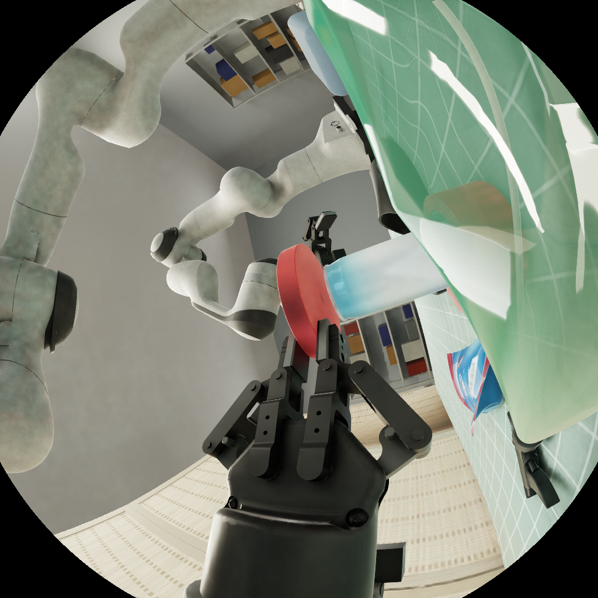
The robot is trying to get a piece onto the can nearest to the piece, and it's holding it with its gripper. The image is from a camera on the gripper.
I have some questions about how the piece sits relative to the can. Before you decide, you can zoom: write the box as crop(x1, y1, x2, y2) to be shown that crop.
crop(240, 220, 400, 380)
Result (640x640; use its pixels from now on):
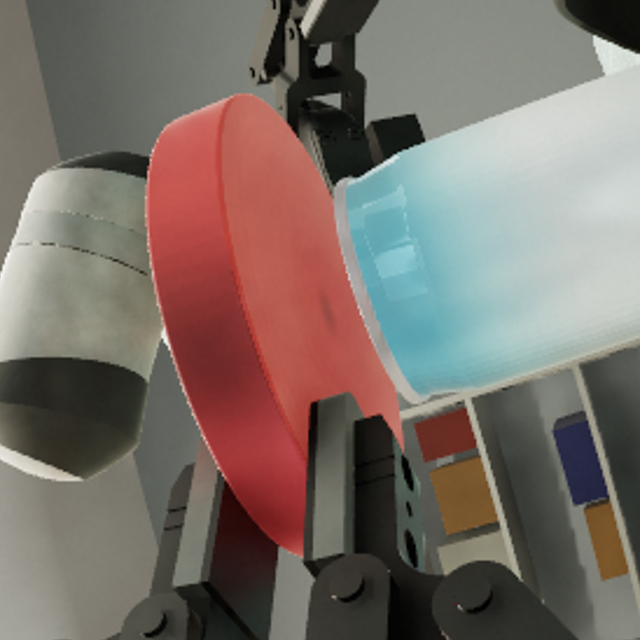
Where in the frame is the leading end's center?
(327, 312)
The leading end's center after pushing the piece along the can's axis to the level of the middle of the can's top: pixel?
(376, 295)
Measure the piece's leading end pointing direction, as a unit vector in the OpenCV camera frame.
[0.89, -0.30, -0.34]
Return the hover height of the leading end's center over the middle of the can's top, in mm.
10.9 mm
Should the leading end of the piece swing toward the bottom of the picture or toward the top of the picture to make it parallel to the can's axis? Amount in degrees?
Up, 1°
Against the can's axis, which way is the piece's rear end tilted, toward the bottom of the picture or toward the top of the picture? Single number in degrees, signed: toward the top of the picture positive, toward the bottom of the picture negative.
1
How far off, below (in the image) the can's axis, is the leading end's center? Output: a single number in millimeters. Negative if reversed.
0.6
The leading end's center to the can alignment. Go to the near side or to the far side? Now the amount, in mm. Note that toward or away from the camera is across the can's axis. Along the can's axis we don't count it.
Can't tell exactly from this view: probably between 3.0 mm to the far side and 14.0 mm to the far side. A closer look or another angle would help.
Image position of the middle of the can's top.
(380, 291)
